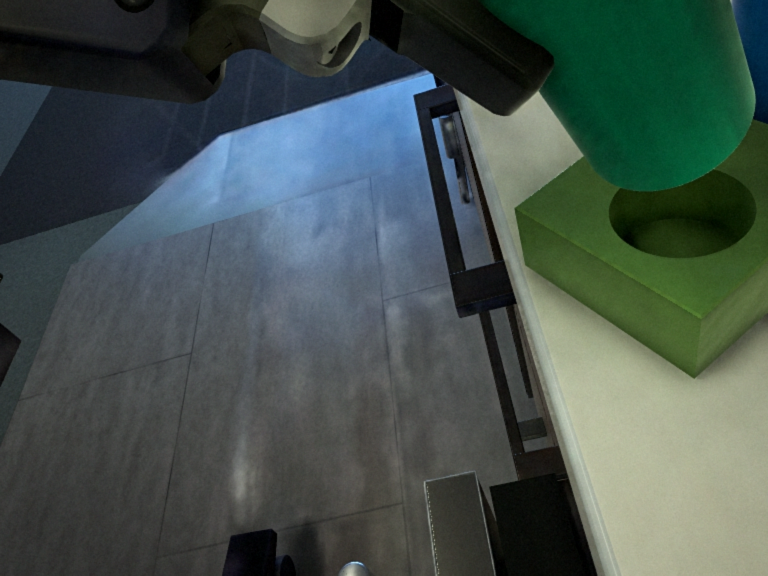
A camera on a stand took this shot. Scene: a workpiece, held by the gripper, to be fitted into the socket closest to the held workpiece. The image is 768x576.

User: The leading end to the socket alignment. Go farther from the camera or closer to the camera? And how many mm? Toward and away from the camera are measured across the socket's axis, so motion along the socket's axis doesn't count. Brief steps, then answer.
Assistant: Leading end at (664, 121), socket at (679, 209)
Gap along the axis ≈ 32.0 mm
Pushed straight in, it lands at (659, 241)
Its miss has a component of 32.7 px closer to the camera
Scale that way ≈ 3.14 px/mm
Offset = 32.7 / 3.14 = 10.4 mm
=> 10.4 mm farther
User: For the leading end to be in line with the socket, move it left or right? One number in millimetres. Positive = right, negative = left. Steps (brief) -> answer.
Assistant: Leading end at (664, 121), socket at (679, 209)
Gap along the axis ≈ 32.0 mm
Pushed straight in, it lands at (659, 241)
Its miss has a component of 18.0 px left
Scale that way ≈ 4.87 px/mm
Offset = 18.0 / 4.87 = 3.7 mm
=> +3.7
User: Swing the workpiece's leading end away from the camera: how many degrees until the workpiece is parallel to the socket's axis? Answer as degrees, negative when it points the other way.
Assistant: -19
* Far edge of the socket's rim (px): (681, 165)
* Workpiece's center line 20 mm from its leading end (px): (631, 53)
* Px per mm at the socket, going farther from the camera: 3.0
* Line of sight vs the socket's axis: 47°
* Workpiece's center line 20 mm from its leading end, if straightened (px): (668, 19)
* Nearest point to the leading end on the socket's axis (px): (687, 87)
